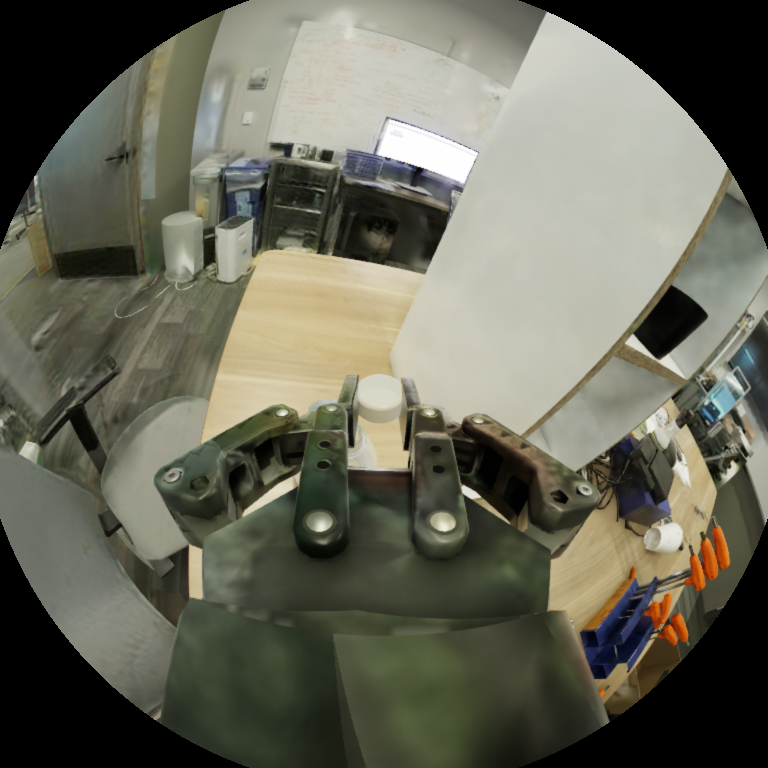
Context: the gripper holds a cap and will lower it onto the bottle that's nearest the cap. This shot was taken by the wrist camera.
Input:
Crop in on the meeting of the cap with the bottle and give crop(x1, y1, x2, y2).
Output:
crop(290, 340, 430, 480)
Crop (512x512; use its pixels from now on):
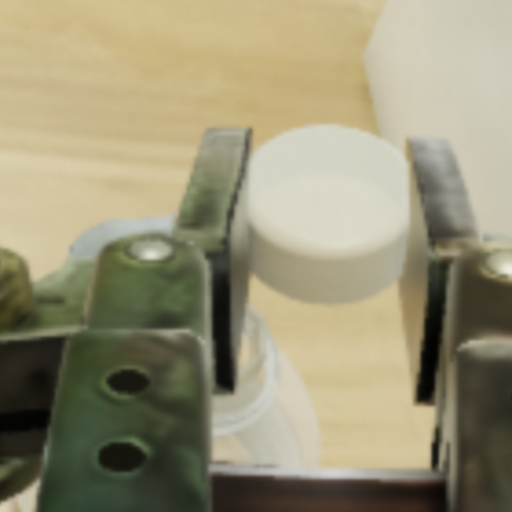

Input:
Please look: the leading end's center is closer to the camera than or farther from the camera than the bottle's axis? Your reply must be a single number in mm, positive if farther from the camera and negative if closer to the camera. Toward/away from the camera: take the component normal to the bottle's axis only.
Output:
0

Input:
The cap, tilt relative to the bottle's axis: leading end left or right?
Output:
right

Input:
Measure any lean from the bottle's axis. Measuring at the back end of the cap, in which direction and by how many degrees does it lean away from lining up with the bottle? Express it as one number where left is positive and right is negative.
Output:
+15°
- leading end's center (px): (326,236)
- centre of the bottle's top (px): (215,328)
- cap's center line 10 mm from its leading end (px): (329,188)
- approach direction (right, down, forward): [-0.30, 0.63, 0.72]
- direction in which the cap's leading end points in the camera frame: [-0.05, 0.71, 0.70]
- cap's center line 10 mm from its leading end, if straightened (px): (347,194)
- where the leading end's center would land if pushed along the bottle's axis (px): (267,355)
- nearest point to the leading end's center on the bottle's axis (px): (264,205)
